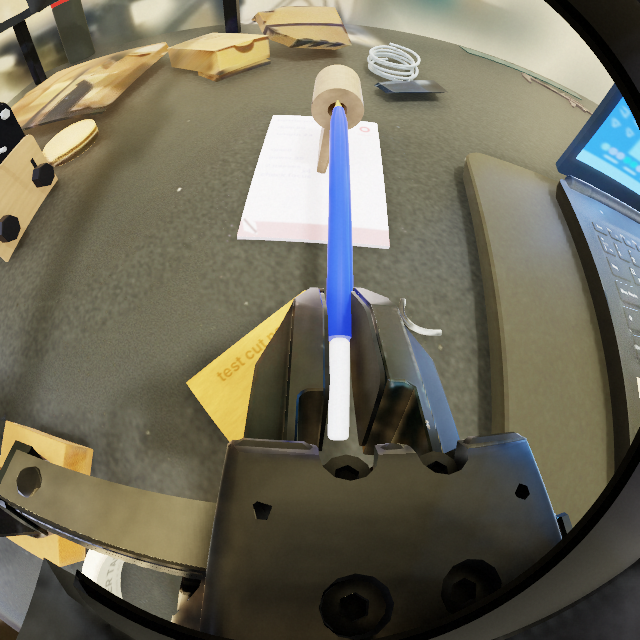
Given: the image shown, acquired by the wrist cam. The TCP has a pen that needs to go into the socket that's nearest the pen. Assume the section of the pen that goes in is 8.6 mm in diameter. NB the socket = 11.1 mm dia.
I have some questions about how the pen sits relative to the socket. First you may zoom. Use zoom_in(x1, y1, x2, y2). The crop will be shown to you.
zoom_in(290, 50, 390, 150)
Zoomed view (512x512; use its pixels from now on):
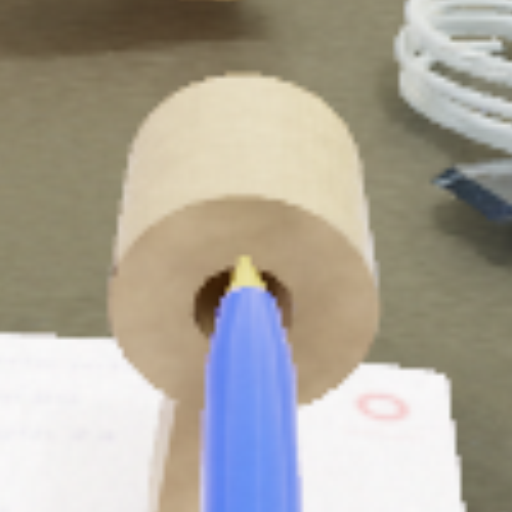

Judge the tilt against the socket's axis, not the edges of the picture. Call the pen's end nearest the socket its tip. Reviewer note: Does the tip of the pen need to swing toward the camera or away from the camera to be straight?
The tip needs to swing 6° away from the camera.

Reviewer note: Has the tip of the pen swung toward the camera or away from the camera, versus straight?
The tip has swung 6° toward the camera.

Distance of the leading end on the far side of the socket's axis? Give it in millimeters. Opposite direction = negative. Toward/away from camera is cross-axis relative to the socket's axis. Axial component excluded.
-6.7

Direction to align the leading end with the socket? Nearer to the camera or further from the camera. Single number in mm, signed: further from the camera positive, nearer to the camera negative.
6.7
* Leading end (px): [244, 259]
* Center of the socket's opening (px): [243, 310]
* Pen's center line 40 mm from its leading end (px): [249, 481]
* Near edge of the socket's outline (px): [243, 266]
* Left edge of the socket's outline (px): [191, 309]
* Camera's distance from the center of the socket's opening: 19.2 cm
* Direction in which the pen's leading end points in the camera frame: [0.03, -0.94, 0.34]
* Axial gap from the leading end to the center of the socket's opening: 0.3 mm
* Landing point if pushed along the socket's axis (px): [244, 258]
